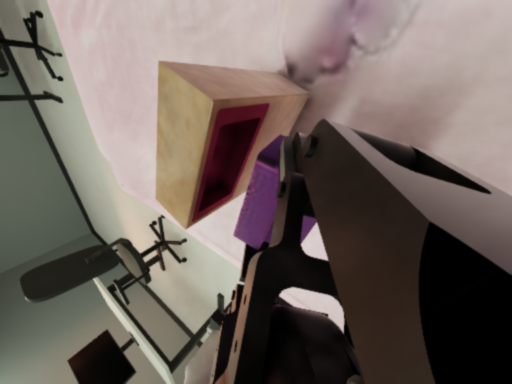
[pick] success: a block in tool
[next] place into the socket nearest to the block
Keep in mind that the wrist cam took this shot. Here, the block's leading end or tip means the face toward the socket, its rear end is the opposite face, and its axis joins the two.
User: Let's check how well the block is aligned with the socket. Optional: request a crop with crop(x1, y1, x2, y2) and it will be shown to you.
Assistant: crop(170, 70, 380, 280)
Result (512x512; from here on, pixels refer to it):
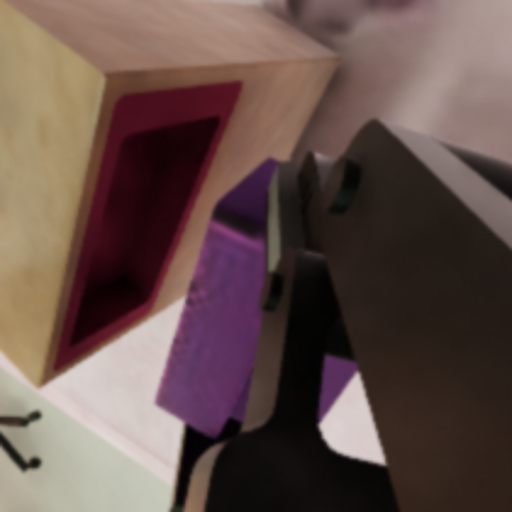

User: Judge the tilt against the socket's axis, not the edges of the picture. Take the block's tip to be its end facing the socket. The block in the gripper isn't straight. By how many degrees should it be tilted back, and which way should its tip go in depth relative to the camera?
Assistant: 4°, tip away from the camera

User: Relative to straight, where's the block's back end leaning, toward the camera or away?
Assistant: It's leaning away from the camera.

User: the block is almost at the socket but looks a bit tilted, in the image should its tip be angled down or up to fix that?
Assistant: its tip should be angled up.

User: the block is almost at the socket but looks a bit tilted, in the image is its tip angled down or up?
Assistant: its tip is angled down.

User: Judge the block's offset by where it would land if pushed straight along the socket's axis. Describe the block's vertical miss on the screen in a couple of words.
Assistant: Too far up

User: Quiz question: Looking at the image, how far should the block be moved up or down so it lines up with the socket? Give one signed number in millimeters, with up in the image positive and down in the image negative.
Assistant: -1.6 mm

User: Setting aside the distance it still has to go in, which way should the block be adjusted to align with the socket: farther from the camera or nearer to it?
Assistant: Nearer

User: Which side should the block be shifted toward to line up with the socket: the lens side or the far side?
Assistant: the lens side
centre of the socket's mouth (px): (139, 240)
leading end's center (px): (207, 289)
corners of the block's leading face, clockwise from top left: (214, 202), (271, 154), (203, 339), (152, 406)
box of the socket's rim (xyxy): [68, 114, 222, 349]
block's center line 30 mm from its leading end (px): (317, 347)
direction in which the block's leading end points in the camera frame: [-0.87, -0.46, 0.18]
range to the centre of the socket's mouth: 12.2 cm
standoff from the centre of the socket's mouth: 0.0210 m
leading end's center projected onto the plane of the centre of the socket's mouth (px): (147, 239)
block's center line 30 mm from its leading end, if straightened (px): (303, 369)
